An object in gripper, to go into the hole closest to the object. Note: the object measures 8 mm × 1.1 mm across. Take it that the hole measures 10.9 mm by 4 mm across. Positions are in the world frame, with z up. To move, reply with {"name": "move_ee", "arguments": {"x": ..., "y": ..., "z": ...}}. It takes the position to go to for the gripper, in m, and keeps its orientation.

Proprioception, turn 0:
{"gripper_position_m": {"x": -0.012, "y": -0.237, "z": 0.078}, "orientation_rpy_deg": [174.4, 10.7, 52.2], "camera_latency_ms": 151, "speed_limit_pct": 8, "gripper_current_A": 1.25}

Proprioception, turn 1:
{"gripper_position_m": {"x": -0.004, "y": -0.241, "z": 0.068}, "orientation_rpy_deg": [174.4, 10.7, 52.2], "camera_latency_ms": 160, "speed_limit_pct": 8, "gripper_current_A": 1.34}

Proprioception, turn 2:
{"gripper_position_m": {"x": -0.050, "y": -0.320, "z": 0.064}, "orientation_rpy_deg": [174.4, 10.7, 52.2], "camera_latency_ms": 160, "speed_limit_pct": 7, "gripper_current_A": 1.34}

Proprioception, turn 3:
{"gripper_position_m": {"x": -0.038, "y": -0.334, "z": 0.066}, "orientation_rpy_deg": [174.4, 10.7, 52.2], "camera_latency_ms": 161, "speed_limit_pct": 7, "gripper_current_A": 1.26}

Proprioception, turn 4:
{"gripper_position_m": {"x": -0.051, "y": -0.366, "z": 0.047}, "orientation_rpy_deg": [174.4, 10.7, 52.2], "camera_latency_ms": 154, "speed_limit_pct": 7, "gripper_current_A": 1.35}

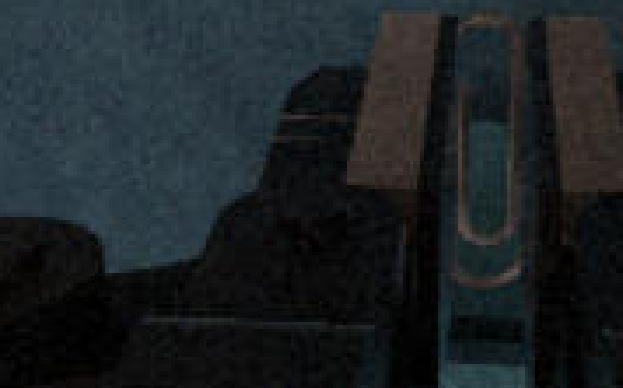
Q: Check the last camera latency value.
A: 154 ms
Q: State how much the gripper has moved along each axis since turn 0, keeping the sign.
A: {"x": -0.039, "y": -0.129, "z": -0.031}
